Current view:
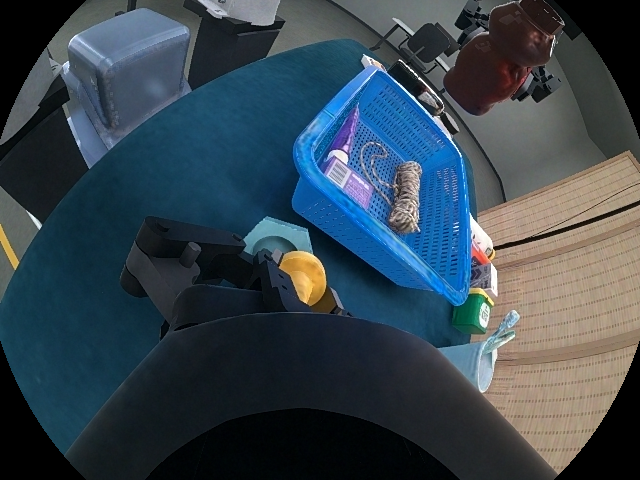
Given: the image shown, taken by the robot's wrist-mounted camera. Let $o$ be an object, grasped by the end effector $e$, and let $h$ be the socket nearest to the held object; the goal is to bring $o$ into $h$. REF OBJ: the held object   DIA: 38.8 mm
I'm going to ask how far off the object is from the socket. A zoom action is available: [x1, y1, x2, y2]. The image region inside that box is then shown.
[230, 190, 390, 350]
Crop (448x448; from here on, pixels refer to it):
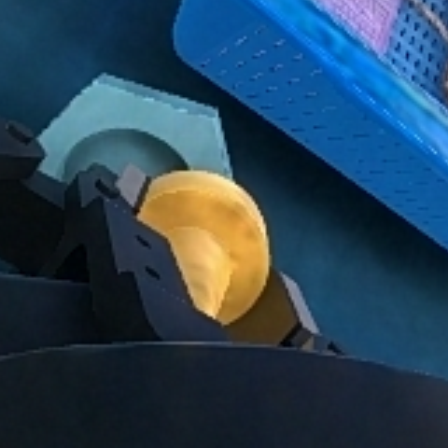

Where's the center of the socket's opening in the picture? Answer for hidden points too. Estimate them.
(124, 201)

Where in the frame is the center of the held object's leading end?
(192, 239)

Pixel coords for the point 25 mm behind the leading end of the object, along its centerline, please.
(187, 277)

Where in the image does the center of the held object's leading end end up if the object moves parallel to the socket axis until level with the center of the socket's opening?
(195, 226)

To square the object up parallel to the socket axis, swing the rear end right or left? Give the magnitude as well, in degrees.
0°

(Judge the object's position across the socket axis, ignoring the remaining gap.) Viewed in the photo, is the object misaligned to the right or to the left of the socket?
Right

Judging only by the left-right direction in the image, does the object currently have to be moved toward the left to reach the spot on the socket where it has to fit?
Yes

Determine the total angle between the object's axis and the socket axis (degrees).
1°
